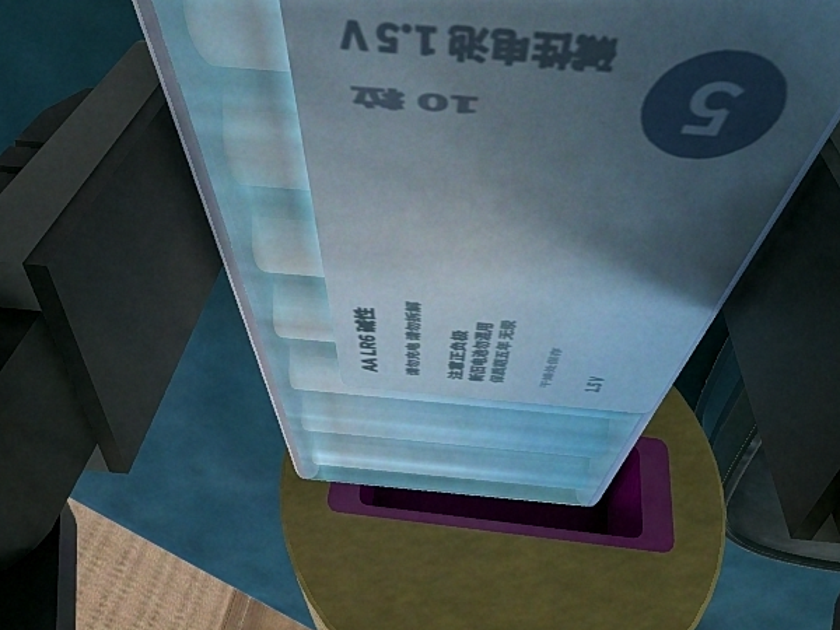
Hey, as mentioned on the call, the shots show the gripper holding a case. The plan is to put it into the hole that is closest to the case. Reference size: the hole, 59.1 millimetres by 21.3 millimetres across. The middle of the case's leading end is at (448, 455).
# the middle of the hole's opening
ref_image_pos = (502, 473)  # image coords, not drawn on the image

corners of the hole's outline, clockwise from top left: (373, 414), (639, 445), (643, 539), (357, 504)
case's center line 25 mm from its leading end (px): (455, 394)
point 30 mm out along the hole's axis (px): (519, 405)
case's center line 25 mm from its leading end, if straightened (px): (456, 386)
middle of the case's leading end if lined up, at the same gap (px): (514, 425)
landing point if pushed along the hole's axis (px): (443, 501)
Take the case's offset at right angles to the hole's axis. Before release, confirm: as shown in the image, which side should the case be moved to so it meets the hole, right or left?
Right
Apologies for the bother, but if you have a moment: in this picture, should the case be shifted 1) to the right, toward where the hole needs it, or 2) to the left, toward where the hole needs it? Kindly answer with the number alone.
1
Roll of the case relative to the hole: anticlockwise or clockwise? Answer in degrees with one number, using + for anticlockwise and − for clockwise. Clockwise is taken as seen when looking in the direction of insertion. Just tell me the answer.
1
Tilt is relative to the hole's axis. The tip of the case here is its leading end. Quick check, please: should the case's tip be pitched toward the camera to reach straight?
Yes
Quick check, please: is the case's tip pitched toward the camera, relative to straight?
No
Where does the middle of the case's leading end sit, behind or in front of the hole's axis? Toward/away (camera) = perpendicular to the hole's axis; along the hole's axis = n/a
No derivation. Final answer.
in front
